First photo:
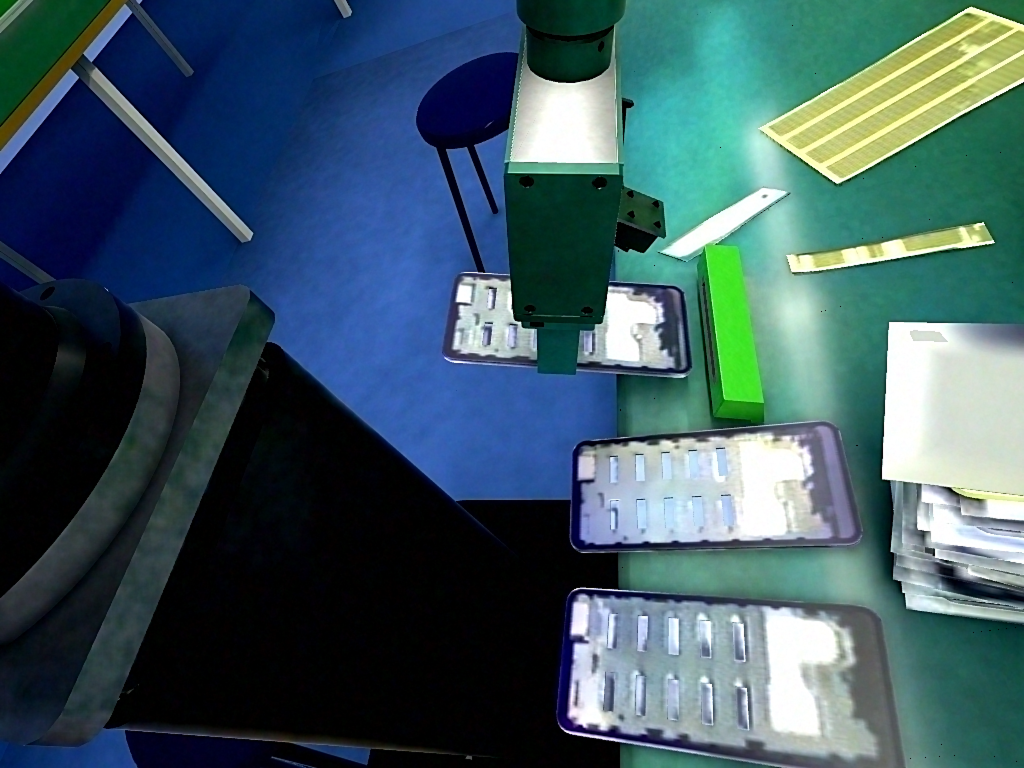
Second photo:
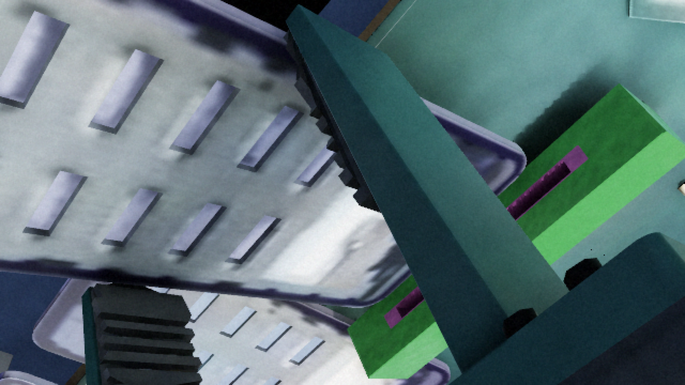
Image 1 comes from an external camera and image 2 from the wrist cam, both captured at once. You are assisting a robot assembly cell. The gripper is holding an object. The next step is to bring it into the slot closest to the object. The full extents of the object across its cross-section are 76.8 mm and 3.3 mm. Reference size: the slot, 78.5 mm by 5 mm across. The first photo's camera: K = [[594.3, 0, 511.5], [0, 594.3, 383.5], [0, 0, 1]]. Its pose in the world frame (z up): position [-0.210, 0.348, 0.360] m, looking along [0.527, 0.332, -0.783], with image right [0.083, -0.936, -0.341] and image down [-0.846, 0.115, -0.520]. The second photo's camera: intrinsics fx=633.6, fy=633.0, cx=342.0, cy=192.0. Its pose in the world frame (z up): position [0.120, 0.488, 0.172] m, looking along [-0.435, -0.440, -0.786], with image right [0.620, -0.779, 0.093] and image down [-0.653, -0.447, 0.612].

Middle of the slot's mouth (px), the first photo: (708, 327)
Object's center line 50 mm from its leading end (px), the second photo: (336, 209)
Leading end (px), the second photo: (446, 237)
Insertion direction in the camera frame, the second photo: [0.70, 0.20, 0.69]
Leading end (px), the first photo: (688, 329)
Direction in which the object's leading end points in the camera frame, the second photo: [0.70, 0.20, 0.69]
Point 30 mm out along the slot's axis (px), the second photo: (421, 230)
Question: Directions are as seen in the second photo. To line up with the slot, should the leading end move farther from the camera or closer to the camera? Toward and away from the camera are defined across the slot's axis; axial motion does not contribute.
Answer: Closer
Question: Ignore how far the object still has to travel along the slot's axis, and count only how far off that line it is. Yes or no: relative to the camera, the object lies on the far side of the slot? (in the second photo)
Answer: Yes
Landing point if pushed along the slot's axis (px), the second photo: (469, 242)
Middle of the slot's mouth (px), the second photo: (476, 245)
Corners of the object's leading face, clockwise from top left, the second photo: (378, 293), (520, 163), (526, 170), (382, 301)
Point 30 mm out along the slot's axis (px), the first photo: (663, 323)
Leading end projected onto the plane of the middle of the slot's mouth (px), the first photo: (707, 331)
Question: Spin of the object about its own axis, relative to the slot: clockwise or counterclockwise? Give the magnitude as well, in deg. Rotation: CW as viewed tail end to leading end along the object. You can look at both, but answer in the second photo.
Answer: 0°
